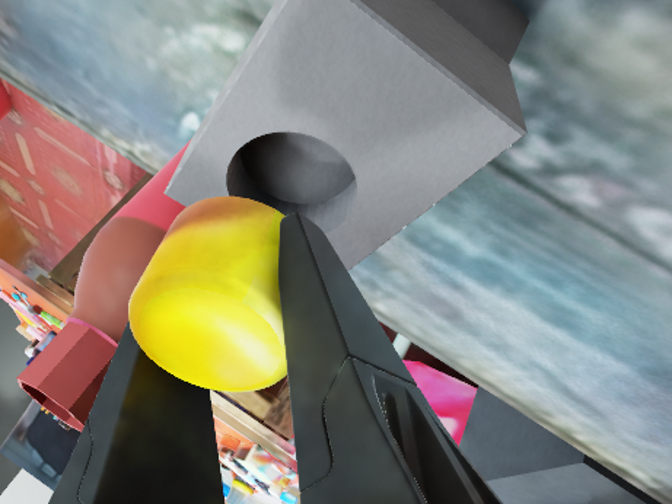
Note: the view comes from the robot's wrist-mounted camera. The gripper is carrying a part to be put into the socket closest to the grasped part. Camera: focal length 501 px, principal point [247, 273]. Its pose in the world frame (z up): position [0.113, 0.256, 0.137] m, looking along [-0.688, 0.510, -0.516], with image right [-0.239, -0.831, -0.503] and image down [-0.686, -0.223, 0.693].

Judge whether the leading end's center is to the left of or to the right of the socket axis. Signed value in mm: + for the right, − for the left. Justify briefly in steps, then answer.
Leading end at [241, 255], socket at [290, 190]
Gap along the axis ≈ 28.2 mm
Pushed straight in, it lands at [265, 180]
Its miss has a component of 26.5 px to the left
Scale that way ≈ 3.77 px/mm
Offset = 26.5 / 3.77 = 7.0 mm
Final answer: -7.0
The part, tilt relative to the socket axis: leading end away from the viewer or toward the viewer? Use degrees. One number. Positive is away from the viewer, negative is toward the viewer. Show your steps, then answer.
If it were straight, the part would be seen about 48° from end-on
It's seen about 42° from end-on
Its rear end leans 48 - 42 = 6° toward the viewer, so its leading end points away from the viewer
Final answer: 6
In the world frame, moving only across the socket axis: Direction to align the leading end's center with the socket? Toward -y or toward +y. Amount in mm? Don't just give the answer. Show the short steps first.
Move to the right ≈ 7.0 mm, along [-0.41, -0.86, -0.29]
Move away from the viewer ≈ 0.9 mm, along [-0.91, 0.39, 0.13]
y: 7.0 × -0.86 + 0.9 × 0.39 = -5.7 mm
Final answer: -y, 5.7 mm
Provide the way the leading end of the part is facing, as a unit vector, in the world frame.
[-0.10, 0.33, -0.94]
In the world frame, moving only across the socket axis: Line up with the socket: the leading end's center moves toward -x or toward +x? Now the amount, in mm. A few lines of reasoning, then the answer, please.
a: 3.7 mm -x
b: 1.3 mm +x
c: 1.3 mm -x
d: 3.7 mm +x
Move to the right ≈ 7.0 mm, along [-0.41, -0.86, -0.29]
Move away from the viewer ≈ 0.9 mm, along [-0.91, 0.39, 0.13]
x: 7.0 × -0.41 + 0.9 × -0.91 = -3.7 mm
Final answer: a
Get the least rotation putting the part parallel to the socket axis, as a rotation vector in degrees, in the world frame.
[-1, -5, -2]
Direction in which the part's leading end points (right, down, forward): [0.22, -0.66, 0.72]
